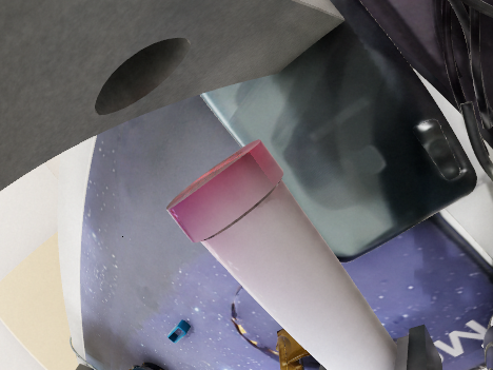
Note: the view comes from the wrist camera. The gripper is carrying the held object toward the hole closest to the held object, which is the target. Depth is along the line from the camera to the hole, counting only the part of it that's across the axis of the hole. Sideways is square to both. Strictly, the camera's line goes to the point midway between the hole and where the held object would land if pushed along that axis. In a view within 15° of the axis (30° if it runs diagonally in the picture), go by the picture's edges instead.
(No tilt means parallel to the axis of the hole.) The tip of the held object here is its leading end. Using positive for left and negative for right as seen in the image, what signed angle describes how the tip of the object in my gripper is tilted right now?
-4°
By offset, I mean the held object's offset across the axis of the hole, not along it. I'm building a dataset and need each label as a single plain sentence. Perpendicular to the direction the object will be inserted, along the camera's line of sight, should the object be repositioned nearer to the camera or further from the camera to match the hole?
It should be repositioned further from the camera.
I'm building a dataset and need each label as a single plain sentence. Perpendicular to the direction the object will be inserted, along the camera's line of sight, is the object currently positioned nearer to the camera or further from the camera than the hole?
It is positioned nearer to the camera.
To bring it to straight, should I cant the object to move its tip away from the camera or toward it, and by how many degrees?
Tip away from the camera, 7°
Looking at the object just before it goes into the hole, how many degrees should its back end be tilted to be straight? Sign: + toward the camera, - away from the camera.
+7°
